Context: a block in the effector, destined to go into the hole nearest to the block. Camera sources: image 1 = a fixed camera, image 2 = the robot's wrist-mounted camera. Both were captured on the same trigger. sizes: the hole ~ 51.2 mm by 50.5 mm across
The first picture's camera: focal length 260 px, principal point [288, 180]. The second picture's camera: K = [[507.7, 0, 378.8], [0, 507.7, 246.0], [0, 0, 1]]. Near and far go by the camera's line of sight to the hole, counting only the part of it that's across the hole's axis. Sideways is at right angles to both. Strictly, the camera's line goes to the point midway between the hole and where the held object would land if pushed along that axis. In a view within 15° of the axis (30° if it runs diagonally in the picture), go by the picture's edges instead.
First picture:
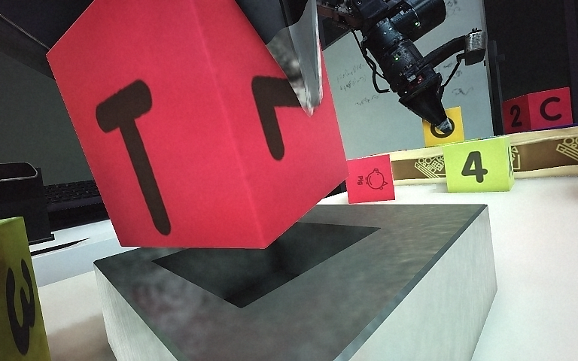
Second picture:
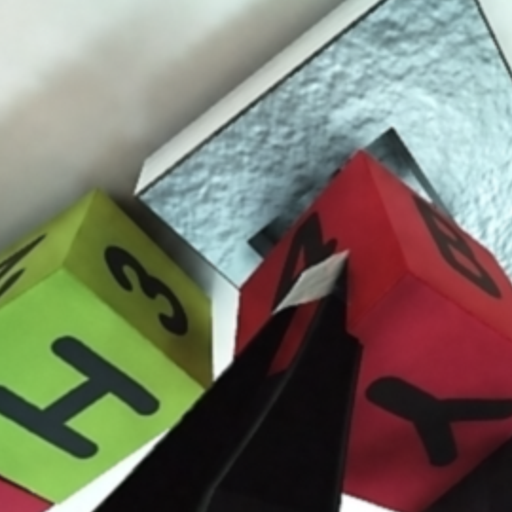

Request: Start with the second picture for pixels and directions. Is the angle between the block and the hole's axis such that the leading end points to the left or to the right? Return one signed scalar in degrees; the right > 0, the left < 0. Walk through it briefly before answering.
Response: Leading end at [368, 268]
50 mm back along its center line: [411, 415]
If it were straight, that would be at [442, 393]
The difference has a component of 38.6 px to the left
At about 5.23 px/mm, that's 38.6 / 5.23 = 7.4 mm
Its rear end leans asin(7.4 / 50) = 9° that way, so its leading end points to the right
=> 9

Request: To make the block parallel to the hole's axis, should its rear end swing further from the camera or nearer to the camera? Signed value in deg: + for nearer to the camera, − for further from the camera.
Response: 2

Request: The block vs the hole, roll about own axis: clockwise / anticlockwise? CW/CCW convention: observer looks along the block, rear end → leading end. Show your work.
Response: Across its leading end, its midline runs from [312, 326] to [431, 204]
Matched to the hole, that would run from [296, 315] to [445, 219]
So it's rolled about 15° anticlockwise
=> anticlockwise

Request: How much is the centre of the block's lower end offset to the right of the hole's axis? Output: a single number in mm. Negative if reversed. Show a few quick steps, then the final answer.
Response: Leading end at [368, 268], hole at [369, 246]
Gap along the axis ≈ 11.9 mm
Pushed straight in, it lands at [357, 249]
Its miss has a component of 11.8 px to the left
Scale that way ≈ 3.39 px/mm
Offset = 11.8 / 3.39 = 3.5 mm
=> -3.5
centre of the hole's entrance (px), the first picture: [264, 244]
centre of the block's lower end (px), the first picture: [245, 208]
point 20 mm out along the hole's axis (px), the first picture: [254, 180]
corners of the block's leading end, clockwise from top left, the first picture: [119, 247], [238, 192], [350, 176], [265, 250]
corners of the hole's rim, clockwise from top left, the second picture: [244, 241], [392, 126], [475, 251], [351, 346]
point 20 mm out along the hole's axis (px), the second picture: [391, 280]
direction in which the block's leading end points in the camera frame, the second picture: [-0.18, -0.53, 0.83]
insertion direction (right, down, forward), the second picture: [-0.30, -0.44, 0.85]
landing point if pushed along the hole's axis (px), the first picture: [252, 247]

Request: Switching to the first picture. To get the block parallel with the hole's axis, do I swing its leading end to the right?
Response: no

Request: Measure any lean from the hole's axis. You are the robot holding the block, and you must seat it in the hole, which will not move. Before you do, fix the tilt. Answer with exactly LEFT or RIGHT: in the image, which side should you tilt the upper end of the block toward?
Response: RIGHT
